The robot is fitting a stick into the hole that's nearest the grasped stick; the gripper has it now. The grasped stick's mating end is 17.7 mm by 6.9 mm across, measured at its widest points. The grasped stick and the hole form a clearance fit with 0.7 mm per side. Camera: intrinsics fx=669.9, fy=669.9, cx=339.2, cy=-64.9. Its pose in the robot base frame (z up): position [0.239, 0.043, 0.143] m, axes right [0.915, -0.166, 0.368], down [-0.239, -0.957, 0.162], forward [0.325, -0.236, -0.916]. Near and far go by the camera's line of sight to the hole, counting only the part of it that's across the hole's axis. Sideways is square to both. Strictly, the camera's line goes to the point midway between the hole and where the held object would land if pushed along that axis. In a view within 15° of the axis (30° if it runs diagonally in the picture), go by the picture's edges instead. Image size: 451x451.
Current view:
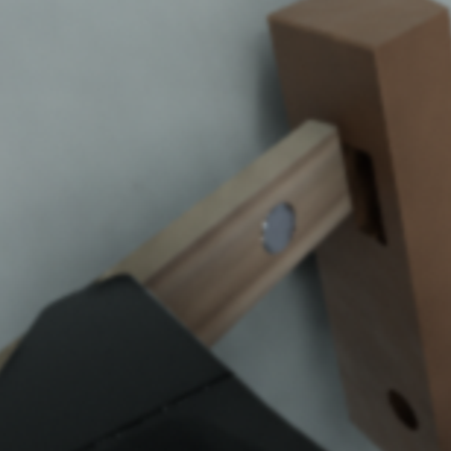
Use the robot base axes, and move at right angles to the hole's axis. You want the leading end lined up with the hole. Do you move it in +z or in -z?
+z
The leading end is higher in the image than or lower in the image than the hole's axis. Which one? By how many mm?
Higher, 7.5 mm
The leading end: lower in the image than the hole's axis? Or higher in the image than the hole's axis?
Higher
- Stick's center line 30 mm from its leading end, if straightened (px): (190, 255)
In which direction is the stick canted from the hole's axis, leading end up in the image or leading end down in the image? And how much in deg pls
Up, 7°
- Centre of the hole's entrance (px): (363, 193)
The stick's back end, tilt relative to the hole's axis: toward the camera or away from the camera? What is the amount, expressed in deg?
Toward, 9°
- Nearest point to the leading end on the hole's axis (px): (357, 197)
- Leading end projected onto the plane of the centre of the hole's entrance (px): (337, 160)
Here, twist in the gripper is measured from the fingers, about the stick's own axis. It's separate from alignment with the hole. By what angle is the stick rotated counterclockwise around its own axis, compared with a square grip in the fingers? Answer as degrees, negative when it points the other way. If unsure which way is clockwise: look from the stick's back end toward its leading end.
3
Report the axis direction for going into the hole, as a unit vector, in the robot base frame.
[0.95, 0.00, -0.33]
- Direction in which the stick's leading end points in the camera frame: [0.61, -0.28, 0.74]
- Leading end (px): (331, 164)
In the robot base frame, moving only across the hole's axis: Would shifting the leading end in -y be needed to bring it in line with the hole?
Yes
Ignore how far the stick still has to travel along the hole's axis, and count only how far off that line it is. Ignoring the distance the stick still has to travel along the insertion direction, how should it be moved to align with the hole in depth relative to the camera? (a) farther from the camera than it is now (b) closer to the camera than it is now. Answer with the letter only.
b
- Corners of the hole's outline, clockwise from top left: (340, 140), (371, 155), (387, 247), (356, 228)
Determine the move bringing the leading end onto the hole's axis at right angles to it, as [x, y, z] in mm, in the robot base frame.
[2.1, -4.6, 5.9]
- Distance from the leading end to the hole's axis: 7.8 mm
